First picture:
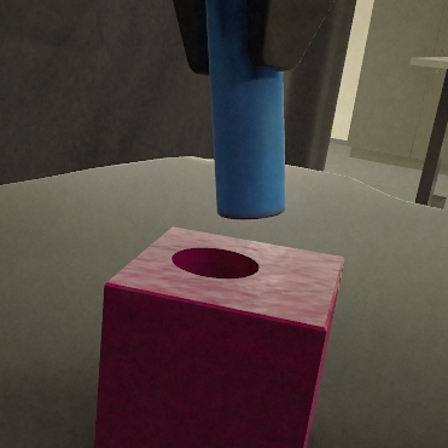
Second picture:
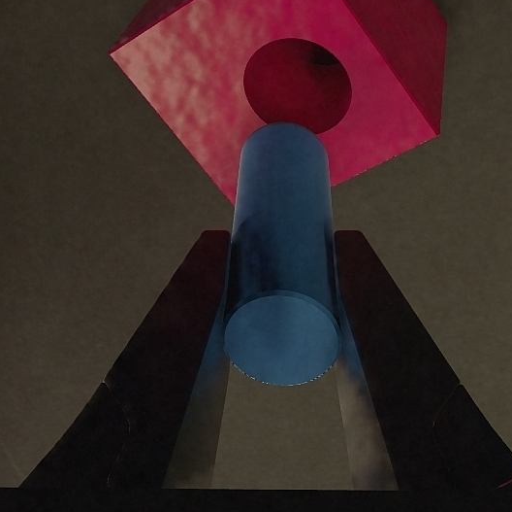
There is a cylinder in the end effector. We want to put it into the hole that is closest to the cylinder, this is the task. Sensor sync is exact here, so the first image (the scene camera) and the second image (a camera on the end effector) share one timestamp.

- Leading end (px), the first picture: (251, 212)
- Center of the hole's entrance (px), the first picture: (215, 262)
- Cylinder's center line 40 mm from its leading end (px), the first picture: (244, 30)
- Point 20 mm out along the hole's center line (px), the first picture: (225, 177)
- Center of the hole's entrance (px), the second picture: (297, 88)
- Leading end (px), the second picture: (284, 160)
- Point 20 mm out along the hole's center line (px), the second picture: (277, 143)
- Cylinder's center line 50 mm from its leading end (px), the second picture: (279, 337)
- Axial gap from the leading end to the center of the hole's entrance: 11 mm
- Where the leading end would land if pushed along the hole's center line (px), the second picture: (294, 129)
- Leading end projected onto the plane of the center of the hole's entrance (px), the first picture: (245, 257)
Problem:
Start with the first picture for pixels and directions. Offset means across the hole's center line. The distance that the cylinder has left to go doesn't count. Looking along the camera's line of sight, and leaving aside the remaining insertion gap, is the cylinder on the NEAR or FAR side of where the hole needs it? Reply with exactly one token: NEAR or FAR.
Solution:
FAR
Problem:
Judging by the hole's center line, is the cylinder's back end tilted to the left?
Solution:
Yes
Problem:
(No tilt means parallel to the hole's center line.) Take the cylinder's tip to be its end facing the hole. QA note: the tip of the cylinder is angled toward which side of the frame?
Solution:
Right
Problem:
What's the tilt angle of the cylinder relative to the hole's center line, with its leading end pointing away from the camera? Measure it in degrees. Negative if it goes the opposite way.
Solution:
-4
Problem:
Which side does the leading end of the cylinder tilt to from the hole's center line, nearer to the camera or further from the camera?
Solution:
Nearer
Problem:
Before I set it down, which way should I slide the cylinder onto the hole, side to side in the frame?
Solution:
Left
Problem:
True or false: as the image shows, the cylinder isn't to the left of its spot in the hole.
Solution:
True
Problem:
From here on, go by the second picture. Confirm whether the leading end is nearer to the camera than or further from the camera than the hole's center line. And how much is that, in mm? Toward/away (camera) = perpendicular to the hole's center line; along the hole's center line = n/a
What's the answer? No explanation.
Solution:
Further, 9 mm
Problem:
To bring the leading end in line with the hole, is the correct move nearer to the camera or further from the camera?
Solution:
Nearer
